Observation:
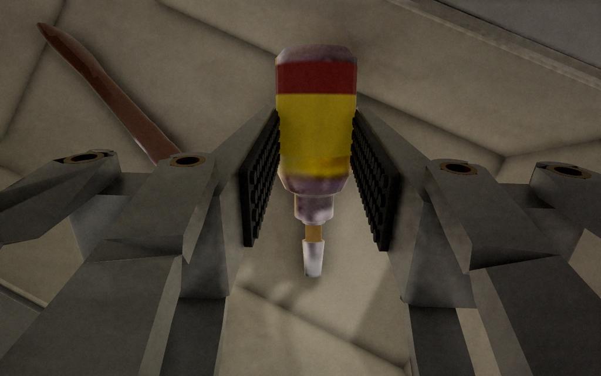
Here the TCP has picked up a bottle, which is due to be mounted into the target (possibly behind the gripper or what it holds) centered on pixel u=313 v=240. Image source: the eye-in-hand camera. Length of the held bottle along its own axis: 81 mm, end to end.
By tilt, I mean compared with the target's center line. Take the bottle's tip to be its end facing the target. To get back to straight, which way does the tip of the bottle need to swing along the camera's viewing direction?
Toward the camera
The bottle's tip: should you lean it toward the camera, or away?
toward
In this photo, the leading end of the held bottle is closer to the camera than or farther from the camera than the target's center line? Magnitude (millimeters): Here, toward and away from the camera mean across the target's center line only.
Hard to tell from this view: probably between 9 mm closer and 2 mm farther. A closer look or another angle would help.
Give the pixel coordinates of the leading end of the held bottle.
(313, 238)
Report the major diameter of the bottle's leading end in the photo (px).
16 px
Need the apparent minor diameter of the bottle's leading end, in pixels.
7 px
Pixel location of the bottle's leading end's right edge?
(321, 239)
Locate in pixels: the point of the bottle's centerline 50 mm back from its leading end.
(315, 129)
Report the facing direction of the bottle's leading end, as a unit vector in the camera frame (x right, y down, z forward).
[-0.01, 0.97, 0.26]
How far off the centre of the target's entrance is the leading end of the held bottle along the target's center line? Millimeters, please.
2 mm
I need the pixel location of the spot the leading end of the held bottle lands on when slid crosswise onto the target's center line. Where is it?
(313, 237)
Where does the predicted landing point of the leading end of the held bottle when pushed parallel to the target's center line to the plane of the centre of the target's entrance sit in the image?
(313, 242)
